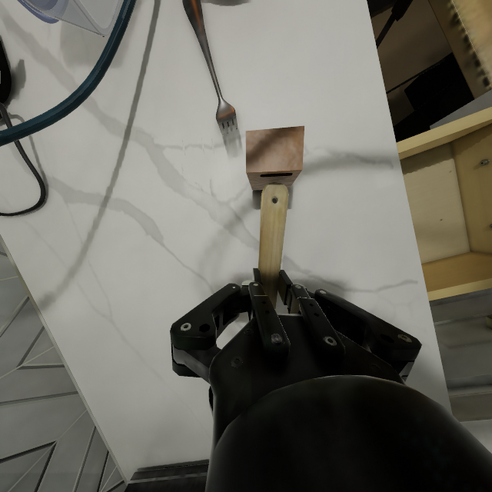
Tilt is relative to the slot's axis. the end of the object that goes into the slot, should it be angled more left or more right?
left
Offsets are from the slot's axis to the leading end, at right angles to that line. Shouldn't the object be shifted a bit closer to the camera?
Yes
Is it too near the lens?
No
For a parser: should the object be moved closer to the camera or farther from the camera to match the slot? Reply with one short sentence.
It should be moved closer to the camera.
